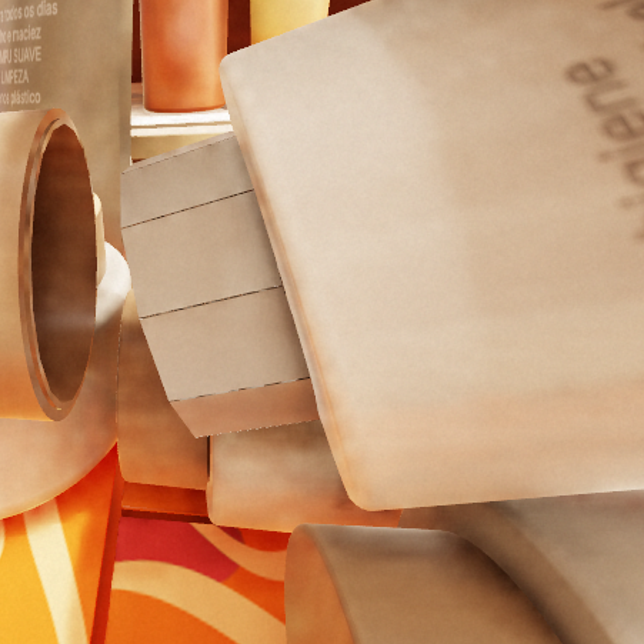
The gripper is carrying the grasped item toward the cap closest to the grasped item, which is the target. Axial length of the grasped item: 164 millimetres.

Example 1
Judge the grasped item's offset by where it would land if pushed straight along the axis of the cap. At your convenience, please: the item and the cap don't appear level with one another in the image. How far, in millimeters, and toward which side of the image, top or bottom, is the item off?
Toward the bottom, 4.8 mm

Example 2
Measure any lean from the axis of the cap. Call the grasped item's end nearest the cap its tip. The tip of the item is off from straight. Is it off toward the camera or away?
away

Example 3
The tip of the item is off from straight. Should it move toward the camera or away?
toward

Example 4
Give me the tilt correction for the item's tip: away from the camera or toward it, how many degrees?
Toward the camera, 10°

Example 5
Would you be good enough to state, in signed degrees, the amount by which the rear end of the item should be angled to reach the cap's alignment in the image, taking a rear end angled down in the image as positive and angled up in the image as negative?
+13°

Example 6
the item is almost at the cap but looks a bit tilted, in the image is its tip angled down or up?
its tip is angled down.

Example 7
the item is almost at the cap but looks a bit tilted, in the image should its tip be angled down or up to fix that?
its tip should be angled up.
